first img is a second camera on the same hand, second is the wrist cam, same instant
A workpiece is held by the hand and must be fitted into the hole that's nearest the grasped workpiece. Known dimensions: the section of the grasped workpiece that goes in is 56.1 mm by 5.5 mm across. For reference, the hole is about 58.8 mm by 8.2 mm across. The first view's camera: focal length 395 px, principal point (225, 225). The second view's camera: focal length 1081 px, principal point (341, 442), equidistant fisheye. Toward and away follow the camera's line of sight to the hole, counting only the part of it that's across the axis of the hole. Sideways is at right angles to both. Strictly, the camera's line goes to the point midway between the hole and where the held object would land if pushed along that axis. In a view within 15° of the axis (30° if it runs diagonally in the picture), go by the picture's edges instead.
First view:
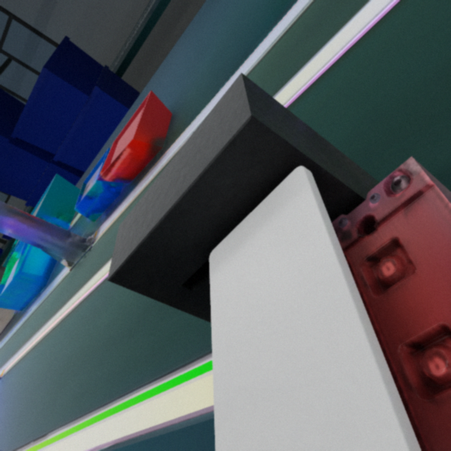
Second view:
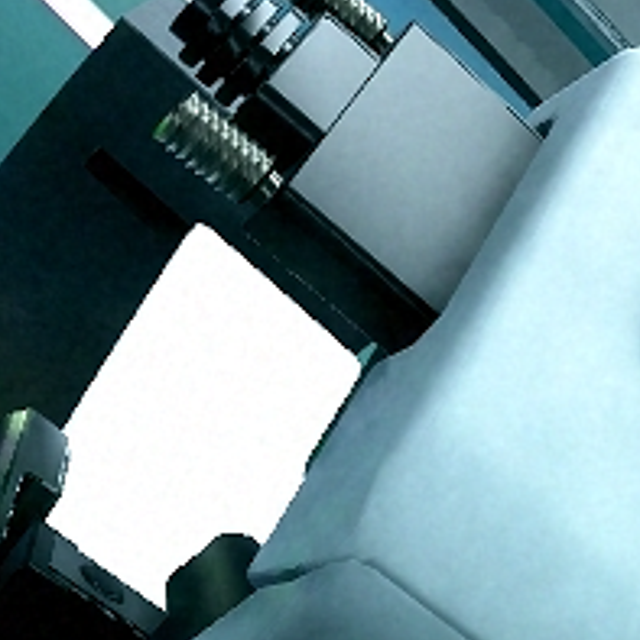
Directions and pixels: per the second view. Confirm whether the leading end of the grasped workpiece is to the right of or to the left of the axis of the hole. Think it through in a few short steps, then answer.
Leading end at (276, 298), hole at (172, 229)
Gap along the axis ≈ 7.9 mm
Pushed straight in, it lands at (281, 285)
Its miss has a component of 122.5 px to the right
Scale that way ≈ 3.81 px/mm
Offset = 122.5 / 3.81 = 32.2 mm
Answer: Right
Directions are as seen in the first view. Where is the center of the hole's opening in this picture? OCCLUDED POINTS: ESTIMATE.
(224, 254)
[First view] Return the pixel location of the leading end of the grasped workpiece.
(255, 214)
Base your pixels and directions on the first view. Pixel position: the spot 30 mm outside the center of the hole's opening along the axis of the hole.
(228, 308)
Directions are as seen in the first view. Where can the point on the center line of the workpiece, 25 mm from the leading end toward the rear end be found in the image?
(263, 260)
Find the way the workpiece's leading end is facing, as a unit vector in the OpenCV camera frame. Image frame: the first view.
[-0.05, -0.66, 0.75]
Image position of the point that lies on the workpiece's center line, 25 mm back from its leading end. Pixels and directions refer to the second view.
(257, 343)
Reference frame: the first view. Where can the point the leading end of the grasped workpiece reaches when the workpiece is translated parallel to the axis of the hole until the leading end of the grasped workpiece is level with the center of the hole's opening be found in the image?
(253, 202)
